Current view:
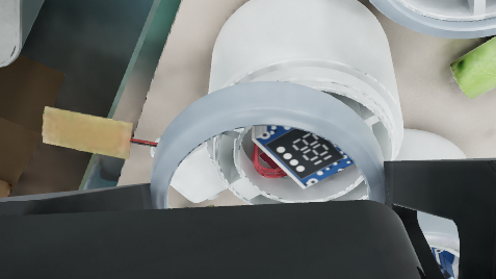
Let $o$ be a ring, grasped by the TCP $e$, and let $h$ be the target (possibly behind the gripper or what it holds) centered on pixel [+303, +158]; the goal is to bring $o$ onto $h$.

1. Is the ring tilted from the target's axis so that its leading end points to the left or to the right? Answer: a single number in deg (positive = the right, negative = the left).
-1
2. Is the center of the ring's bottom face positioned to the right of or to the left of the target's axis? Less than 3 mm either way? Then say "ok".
Left
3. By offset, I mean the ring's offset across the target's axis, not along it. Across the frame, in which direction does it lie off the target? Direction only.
left
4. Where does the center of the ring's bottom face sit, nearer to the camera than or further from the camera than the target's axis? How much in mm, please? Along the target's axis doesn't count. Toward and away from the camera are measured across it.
8.7 mm nearer
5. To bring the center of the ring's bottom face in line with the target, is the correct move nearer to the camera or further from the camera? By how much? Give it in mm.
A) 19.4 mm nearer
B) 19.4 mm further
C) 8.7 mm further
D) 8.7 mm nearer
C
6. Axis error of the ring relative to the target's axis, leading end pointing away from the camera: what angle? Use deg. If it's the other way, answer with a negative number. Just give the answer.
8
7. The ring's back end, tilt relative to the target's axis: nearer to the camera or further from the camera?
Nearer
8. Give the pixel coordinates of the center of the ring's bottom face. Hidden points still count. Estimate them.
(267, 182)
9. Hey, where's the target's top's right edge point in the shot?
(396, 156)
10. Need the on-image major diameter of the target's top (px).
182
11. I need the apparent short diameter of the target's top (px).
130
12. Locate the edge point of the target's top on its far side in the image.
(303, 218)
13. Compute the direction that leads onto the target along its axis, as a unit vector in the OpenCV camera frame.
[0.04, -0.70, 0.71]
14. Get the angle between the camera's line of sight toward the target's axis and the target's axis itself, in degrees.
44
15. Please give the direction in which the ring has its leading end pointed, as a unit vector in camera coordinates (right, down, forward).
[0.04, -0.59, 0.81]
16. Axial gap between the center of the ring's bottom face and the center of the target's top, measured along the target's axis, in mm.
17.8 mm
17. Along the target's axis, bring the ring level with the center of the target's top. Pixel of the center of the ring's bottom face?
(267, 136)
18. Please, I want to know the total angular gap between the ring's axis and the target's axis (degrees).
9
